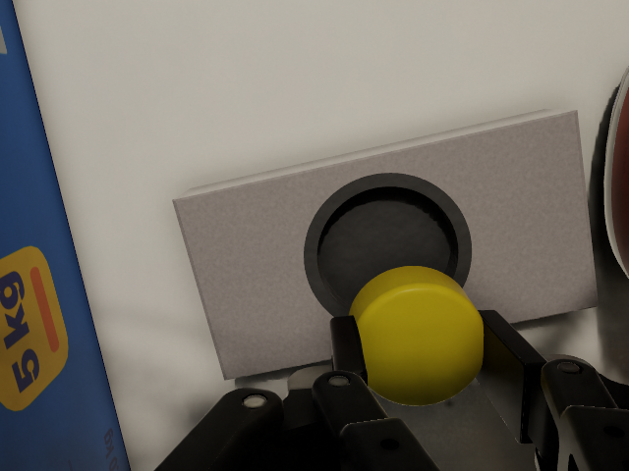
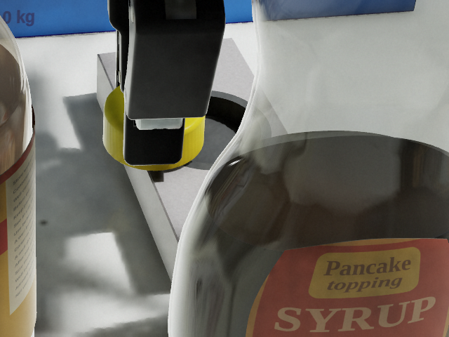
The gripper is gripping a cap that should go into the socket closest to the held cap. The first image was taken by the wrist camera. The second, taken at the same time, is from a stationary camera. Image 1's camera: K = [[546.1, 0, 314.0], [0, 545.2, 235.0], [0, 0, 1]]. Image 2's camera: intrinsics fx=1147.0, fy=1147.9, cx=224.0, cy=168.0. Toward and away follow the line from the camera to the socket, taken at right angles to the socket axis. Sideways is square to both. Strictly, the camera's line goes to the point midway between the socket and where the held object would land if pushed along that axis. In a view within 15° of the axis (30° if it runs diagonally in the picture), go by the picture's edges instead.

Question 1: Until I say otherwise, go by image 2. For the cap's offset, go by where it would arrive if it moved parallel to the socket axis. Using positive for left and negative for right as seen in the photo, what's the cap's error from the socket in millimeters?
+21.2 mm

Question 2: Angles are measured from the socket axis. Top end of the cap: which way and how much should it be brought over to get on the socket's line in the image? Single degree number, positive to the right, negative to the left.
2°

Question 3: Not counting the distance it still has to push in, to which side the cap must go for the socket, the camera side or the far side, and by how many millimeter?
To the far side, 10.4 mm.
